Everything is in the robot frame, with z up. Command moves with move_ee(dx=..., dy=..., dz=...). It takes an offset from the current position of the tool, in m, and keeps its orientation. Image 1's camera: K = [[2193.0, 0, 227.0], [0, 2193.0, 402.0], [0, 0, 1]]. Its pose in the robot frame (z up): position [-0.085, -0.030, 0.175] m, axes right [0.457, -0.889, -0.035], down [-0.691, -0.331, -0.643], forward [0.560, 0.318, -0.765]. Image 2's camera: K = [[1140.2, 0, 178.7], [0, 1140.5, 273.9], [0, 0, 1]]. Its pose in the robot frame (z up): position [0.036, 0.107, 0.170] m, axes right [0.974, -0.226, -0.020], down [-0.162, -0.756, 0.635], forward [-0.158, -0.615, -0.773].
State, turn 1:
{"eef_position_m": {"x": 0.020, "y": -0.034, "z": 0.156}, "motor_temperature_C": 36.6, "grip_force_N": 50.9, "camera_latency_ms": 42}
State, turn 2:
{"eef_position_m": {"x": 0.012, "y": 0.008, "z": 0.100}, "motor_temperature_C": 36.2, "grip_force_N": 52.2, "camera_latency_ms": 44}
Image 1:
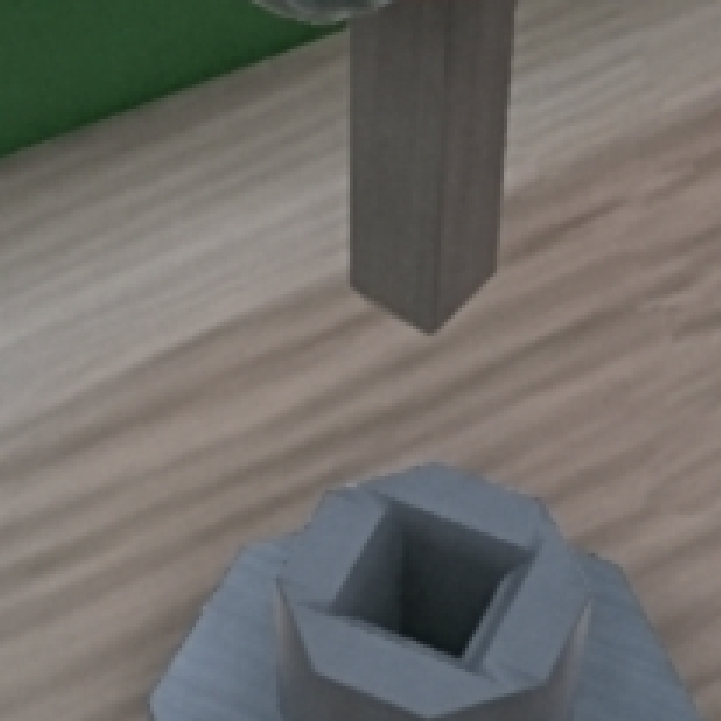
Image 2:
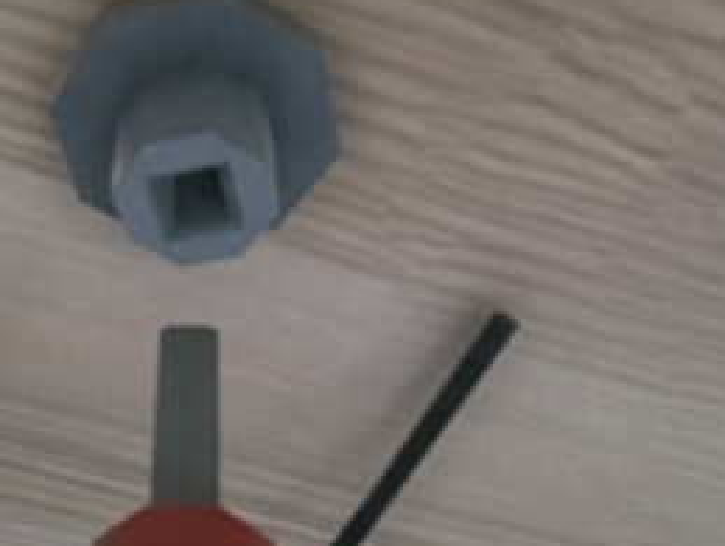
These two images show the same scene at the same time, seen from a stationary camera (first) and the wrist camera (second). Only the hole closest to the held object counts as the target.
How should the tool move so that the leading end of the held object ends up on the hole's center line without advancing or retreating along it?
move_ee(dx=0.000, dy=-0.002, dz=0.000)
